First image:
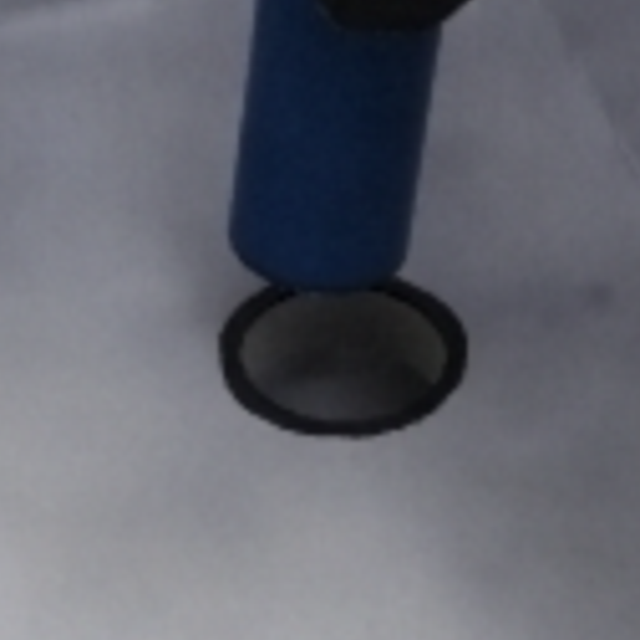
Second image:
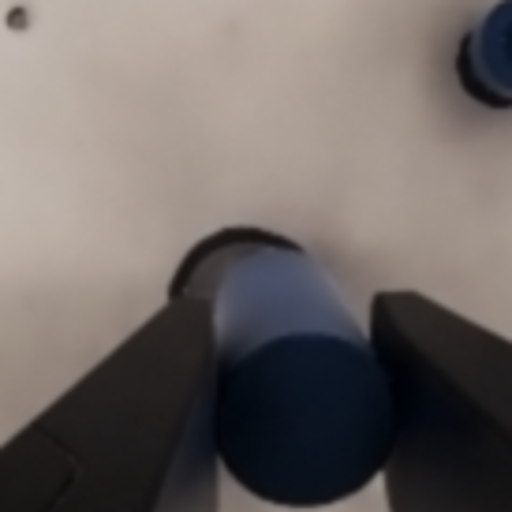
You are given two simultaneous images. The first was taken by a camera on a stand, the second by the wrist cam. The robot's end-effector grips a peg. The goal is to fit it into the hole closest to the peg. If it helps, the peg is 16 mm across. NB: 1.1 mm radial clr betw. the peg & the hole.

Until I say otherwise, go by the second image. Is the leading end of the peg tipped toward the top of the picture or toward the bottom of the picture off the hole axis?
Up

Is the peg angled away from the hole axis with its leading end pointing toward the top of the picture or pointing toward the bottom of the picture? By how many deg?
6° up

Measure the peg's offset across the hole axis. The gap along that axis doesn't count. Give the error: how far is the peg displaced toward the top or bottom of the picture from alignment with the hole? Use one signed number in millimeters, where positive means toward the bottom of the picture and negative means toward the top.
-1 mm

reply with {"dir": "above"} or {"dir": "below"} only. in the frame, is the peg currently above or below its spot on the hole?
{"dir": "above"}

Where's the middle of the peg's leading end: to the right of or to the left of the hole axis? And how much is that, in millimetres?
4 mm right

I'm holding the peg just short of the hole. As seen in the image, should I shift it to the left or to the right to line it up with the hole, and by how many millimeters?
To the left, 4 mm

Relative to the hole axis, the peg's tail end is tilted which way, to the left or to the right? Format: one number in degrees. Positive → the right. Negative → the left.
1
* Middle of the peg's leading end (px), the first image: x=317, y=241
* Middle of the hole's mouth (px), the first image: x=343, y=351
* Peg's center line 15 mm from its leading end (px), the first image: x=336, y=105
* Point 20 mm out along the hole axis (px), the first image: x=346, y=181
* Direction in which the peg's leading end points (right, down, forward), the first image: [-0.02, 0.75, 0.66]
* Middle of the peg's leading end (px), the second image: x=277, y=308
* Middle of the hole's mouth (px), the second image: x=247, y=307
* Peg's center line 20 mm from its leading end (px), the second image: x=287, y=345
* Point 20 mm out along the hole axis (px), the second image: x=249, y=323
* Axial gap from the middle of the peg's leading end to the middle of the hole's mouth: 10 mm
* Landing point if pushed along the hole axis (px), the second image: x=275, y=301
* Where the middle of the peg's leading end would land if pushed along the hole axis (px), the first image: x=316, y=327

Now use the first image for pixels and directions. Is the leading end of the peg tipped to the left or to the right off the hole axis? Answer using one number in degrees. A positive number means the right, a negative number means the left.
-5
